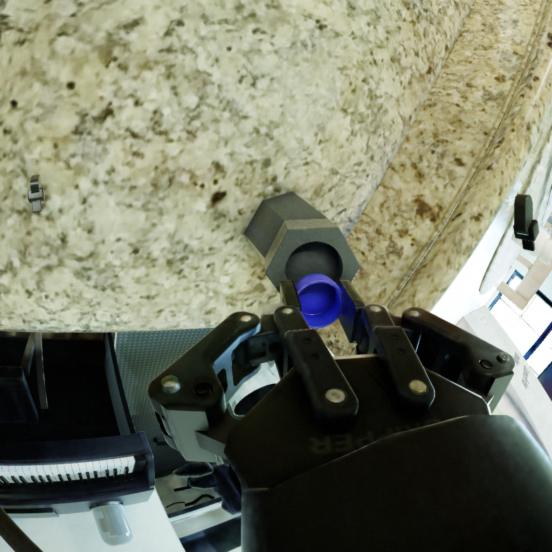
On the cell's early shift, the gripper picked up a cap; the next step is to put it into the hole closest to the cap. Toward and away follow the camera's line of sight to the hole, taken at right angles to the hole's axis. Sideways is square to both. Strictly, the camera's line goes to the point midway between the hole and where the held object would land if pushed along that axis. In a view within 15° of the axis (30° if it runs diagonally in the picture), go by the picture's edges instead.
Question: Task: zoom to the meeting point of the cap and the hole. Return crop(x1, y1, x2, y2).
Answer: crop(210, 230, 370, 390)
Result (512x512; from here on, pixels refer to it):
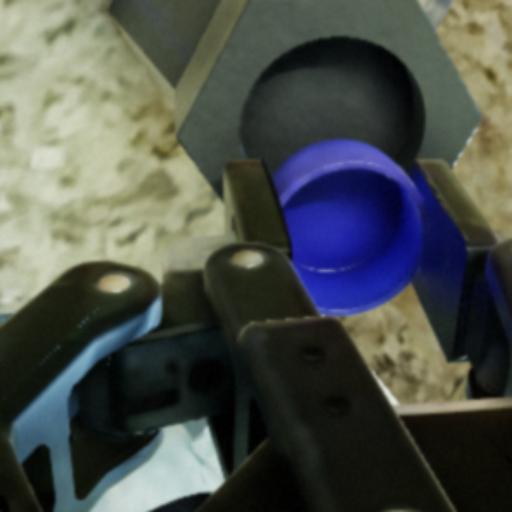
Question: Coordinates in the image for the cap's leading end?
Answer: [332, 207]
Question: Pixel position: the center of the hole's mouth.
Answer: [333, 128]
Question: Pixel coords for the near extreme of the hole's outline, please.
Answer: [297, 43]
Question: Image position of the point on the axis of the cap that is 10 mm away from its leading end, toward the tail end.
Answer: [342, 227]
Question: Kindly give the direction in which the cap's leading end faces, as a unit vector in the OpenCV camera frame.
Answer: [-0.05, -0.31, 0.95]
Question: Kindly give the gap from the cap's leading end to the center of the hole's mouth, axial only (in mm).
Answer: 4
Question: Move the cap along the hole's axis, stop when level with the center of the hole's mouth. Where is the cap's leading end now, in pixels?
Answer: [329, 198]
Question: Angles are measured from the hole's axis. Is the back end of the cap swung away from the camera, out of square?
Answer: No
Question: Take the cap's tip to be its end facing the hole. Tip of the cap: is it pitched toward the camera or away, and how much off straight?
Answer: Away, 2.6°
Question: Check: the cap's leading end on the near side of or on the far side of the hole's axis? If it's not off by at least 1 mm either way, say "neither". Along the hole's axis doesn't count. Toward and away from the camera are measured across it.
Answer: far side
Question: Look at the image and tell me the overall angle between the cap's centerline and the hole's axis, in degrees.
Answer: 3.1
